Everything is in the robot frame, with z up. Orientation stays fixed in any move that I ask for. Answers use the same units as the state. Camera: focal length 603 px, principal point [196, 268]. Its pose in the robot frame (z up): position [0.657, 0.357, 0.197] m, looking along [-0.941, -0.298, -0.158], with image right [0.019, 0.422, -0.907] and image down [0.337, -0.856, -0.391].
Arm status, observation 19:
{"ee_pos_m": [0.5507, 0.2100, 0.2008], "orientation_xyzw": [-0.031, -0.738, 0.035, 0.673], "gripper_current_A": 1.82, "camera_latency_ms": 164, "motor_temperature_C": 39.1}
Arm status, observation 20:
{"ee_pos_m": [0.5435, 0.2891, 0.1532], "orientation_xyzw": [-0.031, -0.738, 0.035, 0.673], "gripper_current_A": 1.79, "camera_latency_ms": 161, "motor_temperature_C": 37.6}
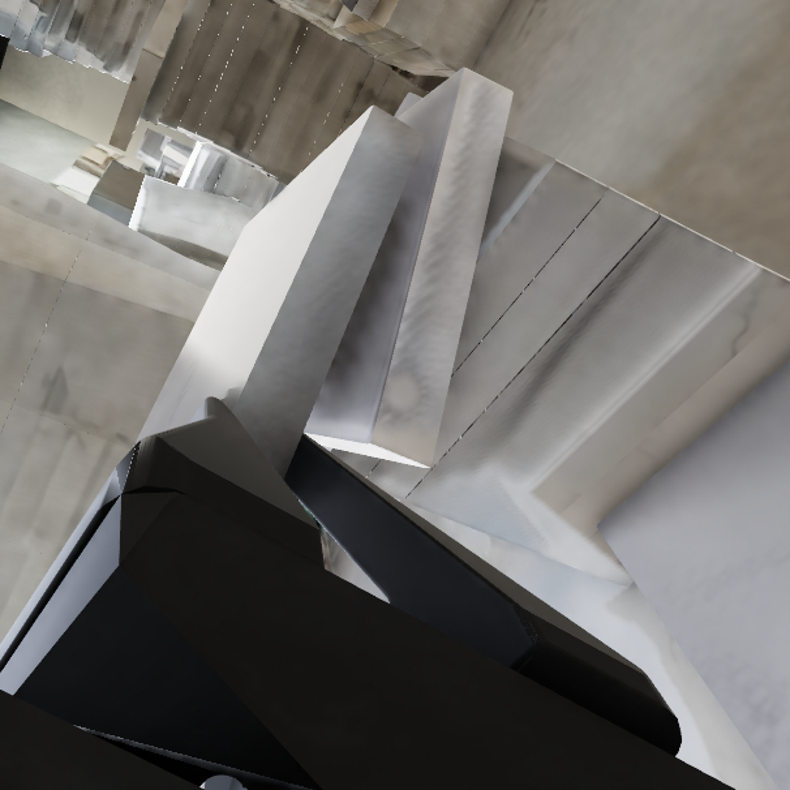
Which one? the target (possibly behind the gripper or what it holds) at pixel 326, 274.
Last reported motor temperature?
37.6 C
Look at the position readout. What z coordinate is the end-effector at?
0.1532 m
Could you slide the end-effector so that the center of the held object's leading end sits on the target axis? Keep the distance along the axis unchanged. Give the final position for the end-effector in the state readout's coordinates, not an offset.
[0.5276, 0.3096, 0.1532]
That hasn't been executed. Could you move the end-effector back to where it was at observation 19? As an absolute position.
[0.5507, 0.2100, 0.2008]
